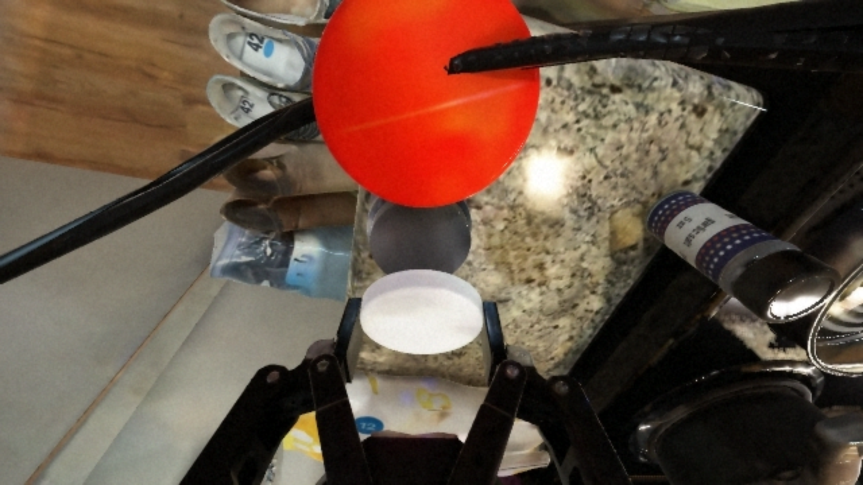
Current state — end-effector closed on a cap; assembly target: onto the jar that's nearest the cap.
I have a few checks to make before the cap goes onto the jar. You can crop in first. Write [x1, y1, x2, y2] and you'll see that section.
[290, 150, 550, 410]
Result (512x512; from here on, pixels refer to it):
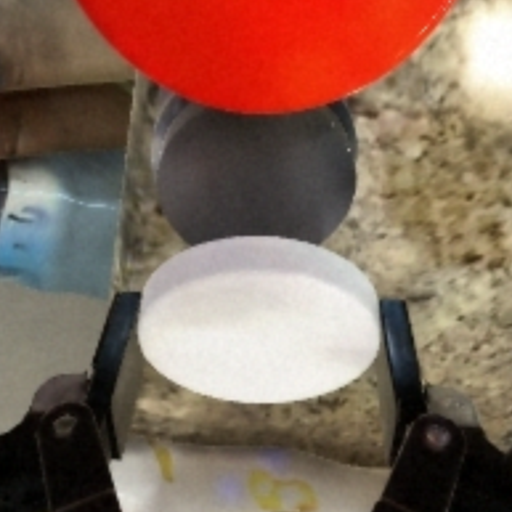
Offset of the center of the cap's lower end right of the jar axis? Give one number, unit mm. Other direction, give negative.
-2.5
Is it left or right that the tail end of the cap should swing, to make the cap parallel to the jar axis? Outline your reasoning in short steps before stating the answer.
Leading end at [260, 311]
10 mm back along its center line: [258, 343]
If it were straight, that would be at [262, 338]
The difference has a component of 4.2 px left
At about 3.75 px/mm, that's 4.2 / 3.75 = 1.1 mm
Its tail end leans asin(1.1 / 10) = 6° that way, so its leading end points right
Answer: right
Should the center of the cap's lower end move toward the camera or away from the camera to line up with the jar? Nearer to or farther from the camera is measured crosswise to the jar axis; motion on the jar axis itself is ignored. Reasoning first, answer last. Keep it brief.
Leading end at [260, 311], jar at [258, 188]
Gap along the axis ≈ 23.3 mm
Pushed straight on, it lands at [255, 257]
Its miss has a component of 68.3 px away from the camera
Scale that way ≈ 2.66 px/mm
Offset = 68.3 / 2.66 = 25.7 mm
Answer: toward
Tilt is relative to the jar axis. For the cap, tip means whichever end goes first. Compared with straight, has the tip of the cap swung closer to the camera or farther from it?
closer
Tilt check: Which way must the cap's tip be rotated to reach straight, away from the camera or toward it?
The tip must be rotated 11° away from the camera.
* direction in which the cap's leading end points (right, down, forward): [0.02, -0.71, 0.71]
